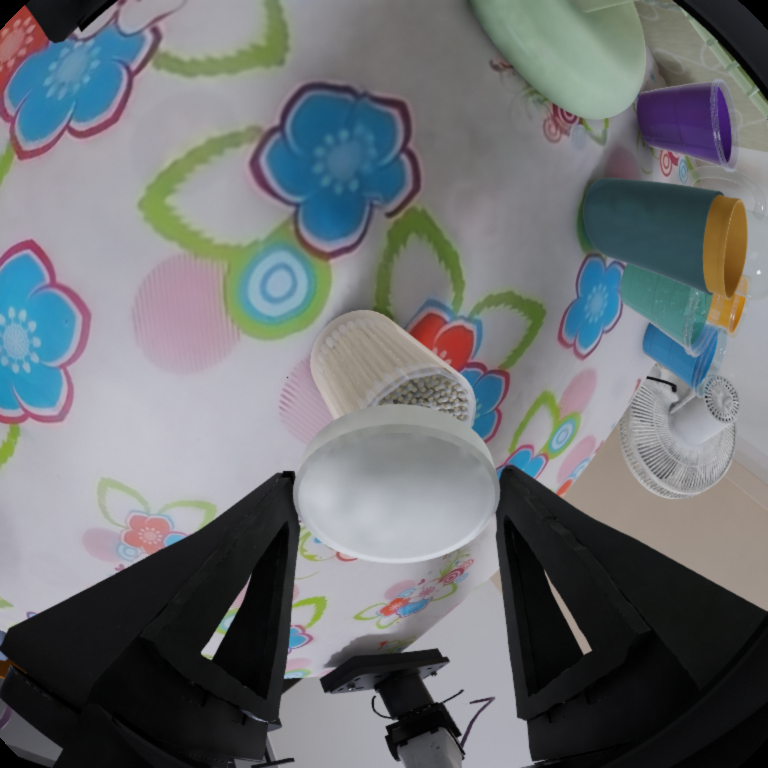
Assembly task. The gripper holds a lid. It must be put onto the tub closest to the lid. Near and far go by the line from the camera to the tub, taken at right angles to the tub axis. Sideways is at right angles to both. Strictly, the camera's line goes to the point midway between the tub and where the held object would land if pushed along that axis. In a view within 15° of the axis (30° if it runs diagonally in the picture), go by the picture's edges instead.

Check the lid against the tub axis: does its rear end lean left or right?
left
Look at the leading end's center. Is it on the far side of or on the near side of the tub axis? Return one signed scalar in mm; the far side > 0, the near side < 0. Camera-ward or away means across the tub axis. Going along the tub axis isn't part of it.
-20.1
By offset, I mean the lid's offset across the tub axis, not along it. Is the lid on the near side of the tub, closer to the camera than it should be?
Yes
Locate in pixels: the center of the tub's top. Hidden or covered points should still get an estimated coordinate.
(419, 430)
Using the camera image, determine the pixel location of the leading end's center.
(397, 486)
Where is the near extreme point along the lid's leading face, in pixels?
(345, 413)
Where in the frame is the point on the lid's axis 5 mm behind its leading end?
(397, 499)
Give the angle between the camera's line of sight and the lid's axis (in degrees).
46°
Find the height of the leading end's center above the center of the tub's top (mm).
32.0 mm
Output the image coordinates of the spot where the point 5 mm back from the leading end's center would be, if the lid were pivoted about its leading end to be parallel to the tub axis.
(404, 498)
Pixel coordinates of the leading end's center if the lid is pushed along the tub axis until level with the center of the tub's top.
(358, 425)
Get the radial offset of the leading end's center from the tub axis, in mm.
26.1 mm
